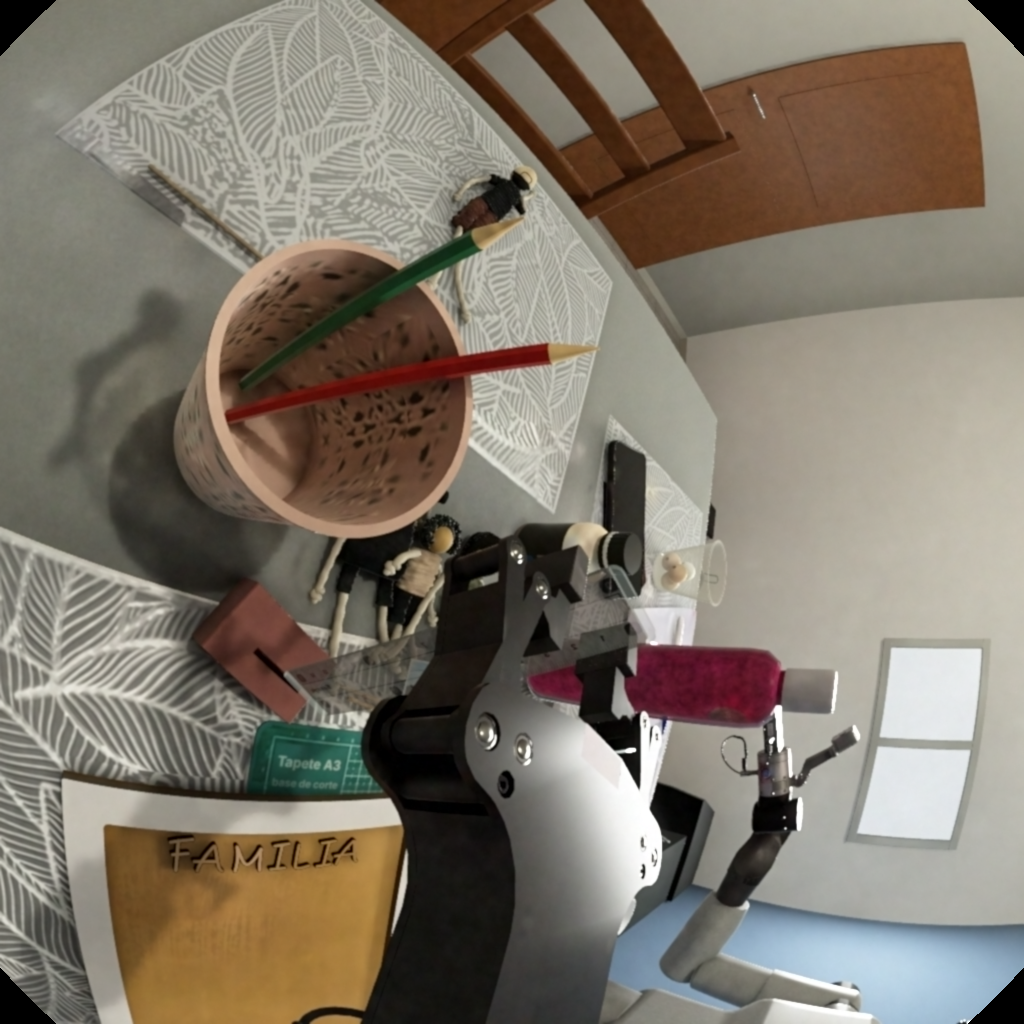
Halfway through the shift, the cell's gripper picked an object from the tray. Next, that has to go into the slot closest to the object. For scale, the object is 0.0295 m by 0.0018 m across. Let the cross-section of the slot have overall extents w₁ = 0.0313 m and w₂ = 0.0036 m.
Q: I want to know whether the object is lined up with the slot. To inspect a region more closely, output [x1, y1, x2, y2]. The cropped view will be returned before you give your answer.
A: [230, 620, 520, 910]
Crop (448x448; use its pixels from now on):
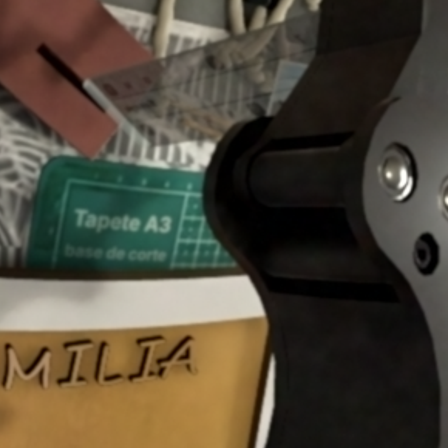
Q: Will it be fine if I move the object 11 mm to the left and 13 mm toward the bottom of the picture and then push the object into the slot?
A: No. That move goes the wrong way. Tilt the object's back end 12.3° to the left and 20.9° toward the bottom of the picture, pivoting on its leading end. Roll it 8.1° anticlockwise, as seen from its back end. Move the object 11 mm to the left and 13 mm toward the top of the picture. Then slide it straight in.
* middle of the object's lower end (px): [112, 115]
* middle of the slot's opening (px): [73, 79]
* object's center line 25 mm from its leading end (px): [158, 105]
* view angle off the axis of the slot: 25.3°
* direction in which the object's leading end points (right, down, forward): [-0.82, 0.37, 0.43]
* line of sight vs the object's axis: 33.2°
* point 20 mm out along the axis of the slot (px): [98, 96]
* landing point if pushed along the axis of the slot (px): [109, 112]
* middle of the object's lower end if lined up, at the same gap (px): [77, 81]
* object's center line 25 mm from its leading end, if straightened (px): [147, 139]
